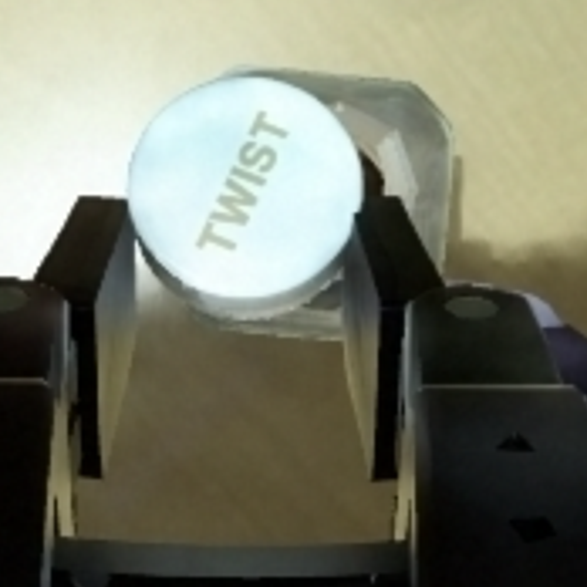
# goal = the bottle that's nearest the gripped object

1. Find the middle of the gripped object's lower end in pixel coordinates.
(246, 214)

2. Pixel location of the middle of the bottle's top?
(333, 184)

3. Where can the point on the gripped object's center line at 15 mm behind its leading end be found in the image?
(243, 195)

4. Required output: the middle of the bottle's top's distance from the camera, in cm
15.3 cm

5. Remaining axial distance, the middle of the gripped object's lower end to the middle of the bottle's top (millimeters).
Unclear from nearly end-on: about 8 to 24 mm. A side view would help.

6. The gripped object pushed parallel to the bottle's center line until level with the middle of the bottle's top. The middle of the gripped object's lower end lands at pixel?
(246, 217)

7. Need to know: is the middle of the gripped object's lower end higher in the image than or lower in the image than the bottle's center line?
lower

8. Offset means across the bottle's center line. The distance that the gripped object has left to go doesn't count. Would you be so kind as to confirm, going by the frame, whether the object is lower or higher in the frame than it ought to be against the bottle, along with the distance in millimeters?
Lower, 5.1 mm

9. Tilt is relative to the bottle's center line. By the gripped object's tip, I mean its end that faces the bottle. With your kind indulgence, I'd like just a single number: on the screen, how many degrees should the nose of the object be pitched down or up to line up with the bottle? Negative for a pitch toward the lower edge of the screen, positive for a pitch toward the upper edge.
+7°

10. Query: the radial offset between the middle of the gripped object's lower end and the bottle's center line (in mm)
14.6
